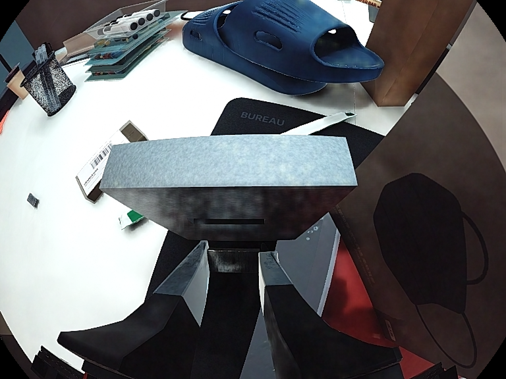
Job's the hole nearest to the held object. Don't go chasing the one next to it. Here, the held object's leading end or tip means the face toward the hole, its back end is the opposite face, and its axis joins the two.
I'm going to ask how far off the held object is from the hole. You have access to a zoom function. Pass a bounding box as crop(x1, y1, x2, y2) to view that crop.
crop(100, 180, 260, 340)
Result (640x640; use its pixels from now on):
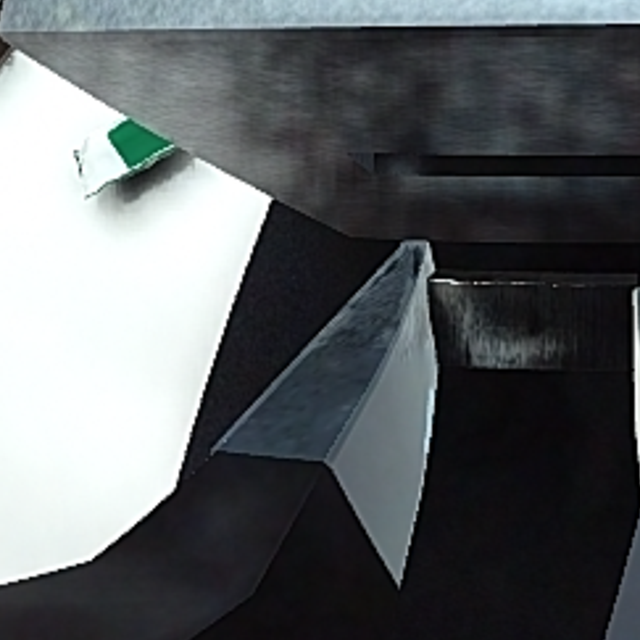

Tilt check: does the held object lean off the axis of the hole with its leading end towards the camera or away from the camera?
towards

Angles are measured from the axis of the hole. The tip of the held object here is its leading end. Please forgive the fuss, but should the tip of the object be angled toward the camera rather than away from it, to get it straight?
No

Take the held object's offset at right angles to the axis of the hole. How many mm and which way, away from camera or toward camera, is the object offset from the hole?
20.9 mm away from the camera.

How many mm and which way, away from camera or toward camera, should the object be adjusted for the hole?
20.9 mm toward the camera.

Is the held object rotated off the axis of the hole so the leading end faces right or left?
left

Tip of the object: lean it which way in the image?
Right

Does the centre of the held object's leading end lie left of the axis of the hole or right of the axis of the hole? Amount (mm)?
right, 2.9 mm

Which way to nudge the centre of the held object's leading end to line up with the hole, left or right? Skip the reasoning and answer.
left
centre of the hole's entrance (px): (505, 166)
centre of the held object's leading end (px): (526, 276)
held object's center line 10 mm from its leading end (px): (528, 346)
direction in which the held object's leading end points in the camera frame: [-0.01, -1.00, 0.05]
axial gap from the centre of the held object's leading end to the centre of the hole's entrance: 10.2 mm
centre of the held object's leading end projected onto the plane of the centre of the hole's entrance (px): (528, 202)
